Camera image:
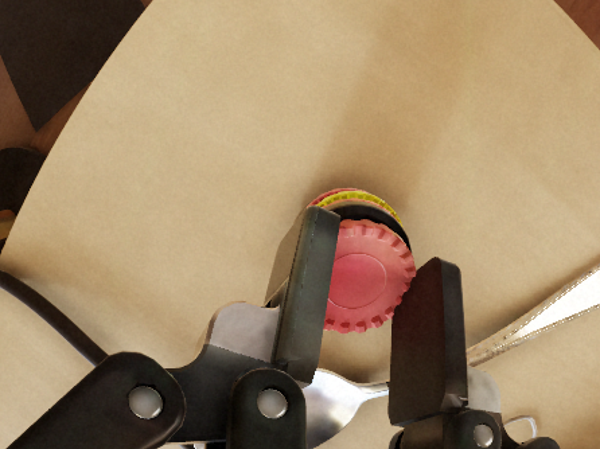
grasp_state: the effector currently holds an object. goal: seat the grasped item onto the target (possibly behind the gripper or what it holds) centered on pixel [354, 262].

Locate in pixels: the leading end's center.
[352, 274]

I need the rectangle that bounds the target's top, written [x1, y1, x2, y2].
[294, 205, 413, 316]

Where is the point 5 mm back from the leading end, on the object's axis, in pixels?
[355, 283]

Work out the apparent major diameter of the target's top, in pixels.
119

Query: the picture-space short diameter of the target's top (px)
111

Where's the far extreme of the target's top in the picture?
[373, 312]

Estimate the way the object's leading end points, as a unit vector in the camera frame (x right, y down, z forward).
[-0.21, -0.21, 0.96]

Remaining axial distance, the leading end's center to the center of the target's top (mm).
3 mm

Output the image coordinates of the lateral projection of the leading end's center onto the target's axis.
[355, 265]

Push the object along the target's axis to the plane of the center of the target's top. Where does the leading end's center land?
[351, 271]

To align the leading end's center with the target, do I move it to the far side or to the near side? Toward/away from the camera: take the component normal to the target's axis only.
near side

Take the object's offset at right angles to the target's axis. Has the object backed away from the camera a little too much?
Yes

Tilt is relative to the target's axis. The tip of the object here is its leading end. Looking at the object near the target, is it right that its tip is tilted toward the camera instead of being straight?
Yes

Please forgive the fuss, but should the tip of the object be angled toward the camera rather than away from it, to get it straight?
No
